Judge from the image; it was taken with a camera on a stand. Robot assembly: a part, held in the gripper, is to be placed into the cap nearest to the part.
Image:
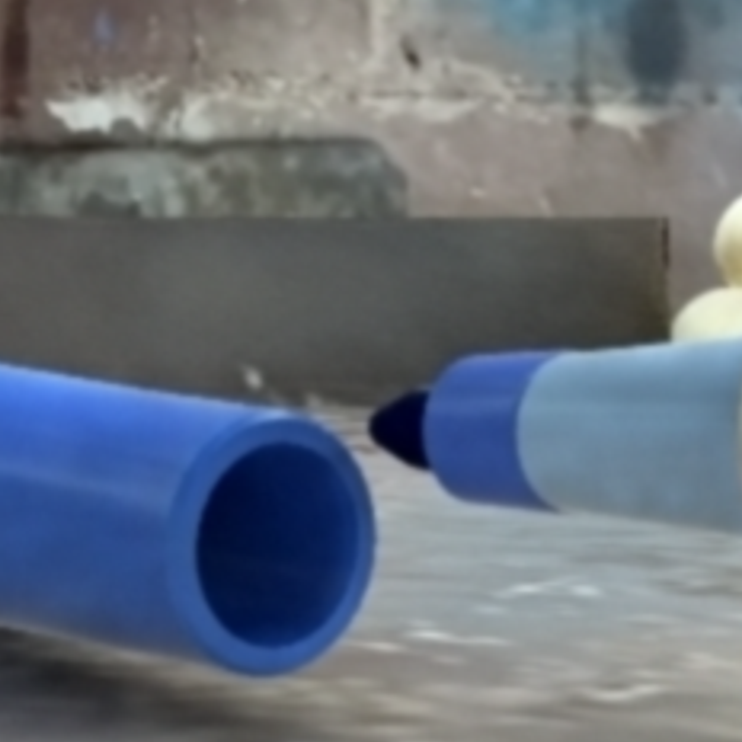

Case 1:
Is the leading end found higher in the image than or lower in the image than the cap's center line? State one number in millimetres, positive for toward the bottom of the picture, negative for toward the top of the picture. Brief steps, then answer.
Leading end at (377, 427), cap at (278, 545)
Gap along the axis ≈ 3.5 mm
Pushed straight in, it lands at (333, 423)
Its miss has a component of 128.1 px toward the top of the picture
Scale that way ≈ 18.08 px/mm
Offset = 128.1 / 18.08 = 7.1 mm
So: -7.1
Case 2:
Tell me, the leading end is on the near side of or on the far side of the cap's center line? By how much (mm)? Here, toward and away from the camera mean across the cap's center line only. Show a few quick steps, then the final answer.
Leading end at (377, 427), cap at (278, 545)
Gap along the axis ≈ 3.5 mm
Pushed straight in, it lands at (333, 423)
Its miss has a component of 37.8 px to the far side
Scale that way ≈ 14.06 px/mm
Offset = 37.8 / 14.06 = 2.7 mm
So: Far side, 2.7 mm
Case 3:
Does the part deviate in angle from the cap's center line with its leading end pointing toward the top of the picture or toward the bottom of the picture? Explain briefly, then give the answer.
Leading end at (377, 427)
20 mm back along its center line: (694, 435)
If it were straight, that would be at (687, 458)
The difference has a component of 23.5 px toward the top of the picture
At about 21.95 px/mm, that's 23.5 / 21.95 = 1.1 mm
Its rear end leans asin(1.1 / 20) = 3° that way, so its leading end points toward the bottom of the picture
So: Down
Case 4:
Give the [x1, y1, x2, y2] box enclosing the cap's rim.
[196, 444, 357, 646]
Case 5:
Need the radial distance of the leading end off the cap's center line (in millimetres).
7.6 mm
